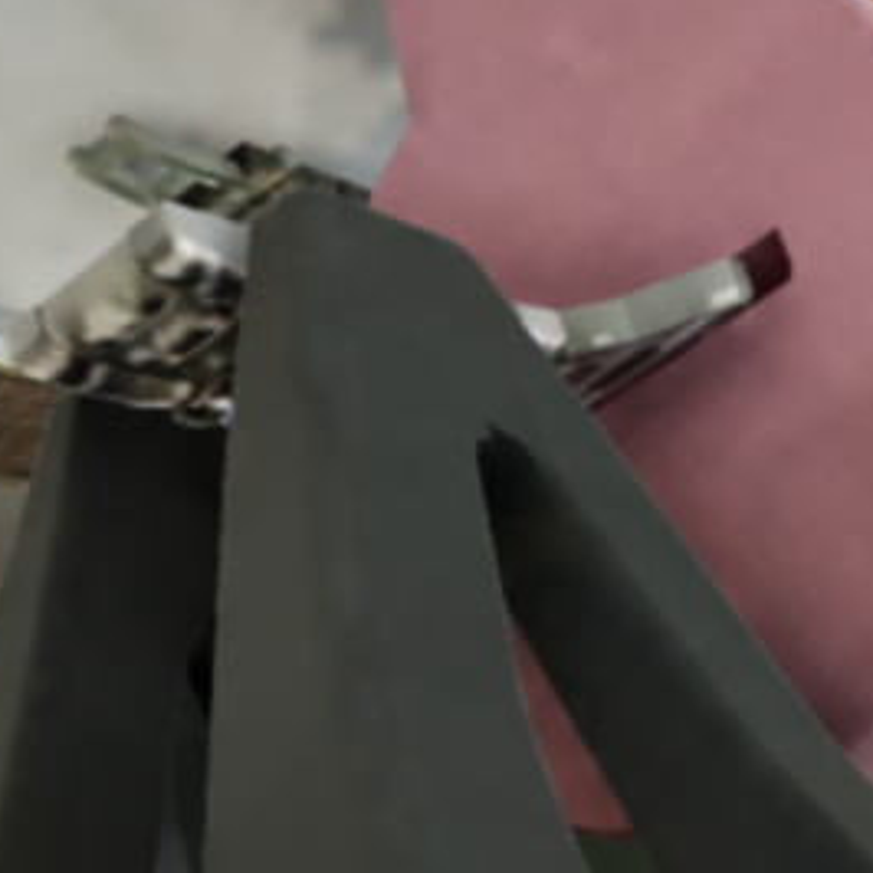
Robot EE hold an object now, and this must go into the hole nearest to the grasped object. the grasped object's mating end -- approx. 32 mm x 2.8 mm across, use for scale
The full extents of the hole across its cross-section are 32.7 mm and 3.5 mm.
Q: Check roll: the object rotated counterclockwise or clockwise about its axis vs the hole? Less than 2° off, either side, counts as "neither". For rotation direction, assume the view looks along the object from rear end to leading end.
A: neither
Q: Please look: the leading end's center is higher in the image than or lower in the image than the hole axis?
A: Lower
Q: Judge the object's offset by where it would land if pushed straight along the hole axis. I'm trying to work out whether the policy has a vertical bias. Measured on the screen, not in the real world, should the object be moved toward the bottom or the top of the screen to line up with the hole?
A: Top
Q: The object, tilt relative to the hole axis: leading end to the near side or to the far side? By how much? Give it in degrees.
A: Near side, 1°
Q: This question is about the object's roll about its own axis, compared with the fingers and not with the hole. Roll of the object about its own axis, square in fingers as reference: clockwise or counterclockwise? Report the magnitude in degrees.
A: 0°
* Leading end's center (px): [567, 406]
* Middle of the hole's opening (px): [599, 380]
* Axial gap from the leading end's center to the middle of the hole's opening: 2.5 mm
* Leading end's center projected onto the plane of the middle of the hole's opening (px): [593, 410]
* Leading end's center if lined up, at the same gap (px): [572, 376]
